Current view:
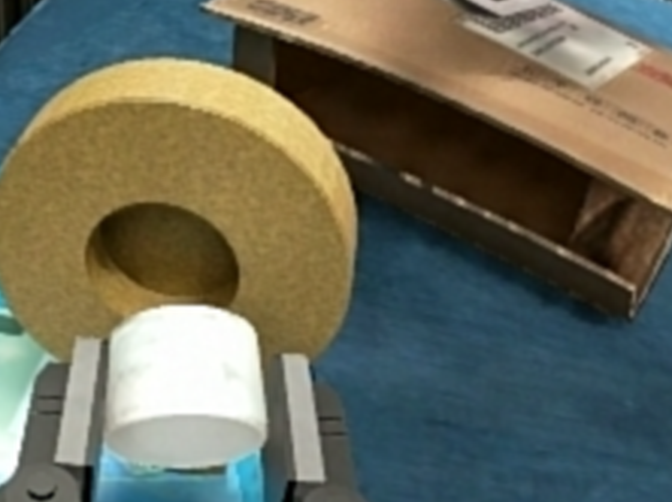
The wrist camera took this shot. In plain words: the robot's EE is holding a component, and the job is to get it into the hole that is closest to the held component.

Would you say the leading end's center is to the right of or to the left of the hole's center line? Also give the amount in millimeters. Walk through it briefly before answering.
Leading end at (183, 339), hole at (161, 269)
Gap along the axis ≈ 30.8 mm
Pushed straight in, it lands at (208, 256)
Its miss has a component of 41.1 px right
Scale that way ≈ 4.2 px/mm
Offset = 41.1 / 4.2 = 9.8 mm
=> right, 9.8 mm

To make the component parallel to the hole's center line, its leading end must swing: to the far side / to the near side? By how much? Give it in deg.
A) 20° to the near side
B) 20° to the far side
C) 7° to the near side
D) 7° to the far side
B

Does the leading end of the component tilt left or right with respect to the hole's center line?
left

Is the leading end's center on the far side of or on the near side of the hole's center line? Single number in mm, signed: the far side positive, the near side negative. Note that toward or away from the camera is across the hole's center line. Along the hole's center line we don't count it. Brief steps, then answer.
Leading end at (183, 339), hole at (161, 269)
Gap along the axis ≈ 30.8 mm
Pushed straight in, it lands at (208, 256)
Its miss has a component of 27.6 px to the near side
Scale that way ≈ 3.33 px/mm
Offset = 27.6 / 3.33 = 8.3 mm
=> -8.3
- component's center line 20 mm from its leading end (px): (185, 427)
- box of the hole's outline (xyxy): [85, 202, 239, 330]
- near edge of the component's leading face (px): (205, 304)
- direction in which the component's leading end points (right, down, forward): [-0.02, -0.93, 0.38]
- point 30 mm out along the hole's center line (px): (131, 349)
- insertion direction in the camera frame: [0.19, -0.69, 0.69]
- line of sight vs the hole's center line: 38°
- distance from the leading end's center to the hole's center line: 12.8 mm
